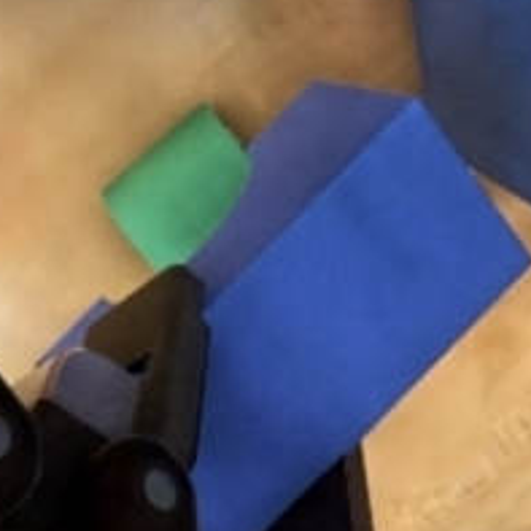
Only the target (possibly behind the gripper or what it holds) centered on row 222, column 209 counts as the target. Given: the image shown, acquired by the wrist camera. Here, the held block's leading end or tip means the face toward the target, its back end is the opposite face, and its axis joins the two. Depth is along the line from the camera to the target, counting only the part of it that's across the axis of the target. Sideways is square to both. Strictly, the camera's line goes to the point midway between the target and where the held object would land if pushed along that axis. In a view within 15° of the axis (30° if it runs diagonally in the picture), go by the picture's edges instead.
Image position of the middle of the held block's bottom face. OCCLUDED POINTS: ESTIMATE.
x=236, y=282
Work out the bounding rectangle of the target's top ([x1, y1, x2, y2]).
[140, 164, 277, 283]
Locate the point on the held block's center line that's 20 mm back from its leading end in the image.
x=270, y=319
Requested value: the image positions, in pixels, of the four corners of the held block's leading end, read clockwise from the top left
x=312, y=77, x=418, y=209, x=170, y=464, x=31, y=365
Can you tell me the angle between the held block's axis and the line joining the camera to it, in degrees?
25
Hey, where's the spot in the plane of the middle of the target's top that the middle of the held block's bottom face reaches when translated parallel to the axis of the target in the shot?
x=206, y=216
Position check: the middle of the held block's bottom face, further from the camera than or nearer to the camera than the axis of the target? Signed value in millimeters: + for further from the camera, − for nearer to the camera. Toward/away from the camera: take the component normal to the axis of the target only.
-1.9
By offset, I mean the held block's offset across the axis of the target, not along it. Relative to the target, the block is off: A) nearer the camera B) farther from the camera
A
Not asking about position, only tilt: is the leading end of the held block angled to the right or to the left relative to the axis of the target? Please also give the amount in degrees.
8° left
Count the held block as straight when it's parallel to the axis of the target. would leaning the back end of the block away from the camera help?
yes
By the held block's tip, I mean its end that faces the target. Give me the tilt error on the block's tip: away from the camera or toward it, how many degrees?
Away from the camera, 4°
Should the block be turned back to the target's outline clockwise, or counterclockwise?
clockwise
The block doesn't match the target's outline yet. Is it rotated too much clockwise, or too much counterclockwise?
It's rotated too much counterclockwise.
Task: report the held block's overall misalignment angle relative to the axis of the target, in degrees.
9
